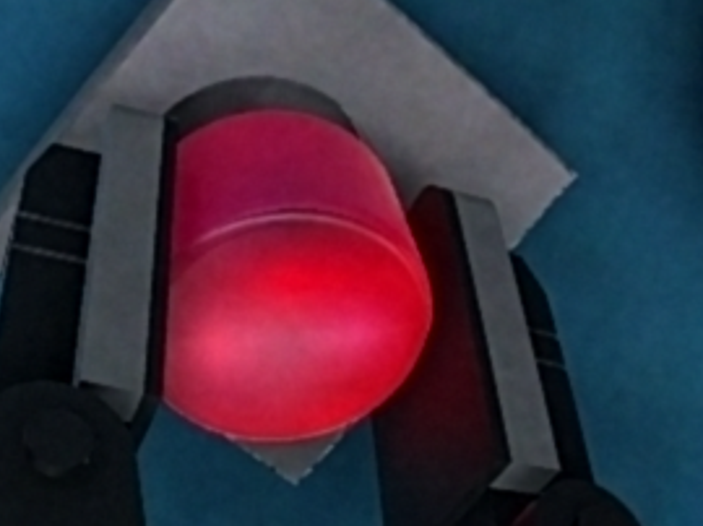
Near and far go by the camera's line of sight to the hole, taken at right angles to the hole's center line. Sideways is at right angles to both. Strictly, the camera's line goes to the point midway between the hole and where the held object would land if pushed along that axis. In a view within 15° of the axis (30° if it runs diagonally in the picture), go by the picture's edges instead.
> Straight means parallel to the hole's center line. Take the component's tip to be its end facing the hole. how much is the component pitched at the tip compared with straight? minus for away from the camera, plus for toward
+14.0°
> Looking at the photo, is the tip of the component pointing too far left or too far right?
It's pointing too far right.
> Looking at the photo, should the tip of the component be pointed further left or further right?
It should be pointed further left.
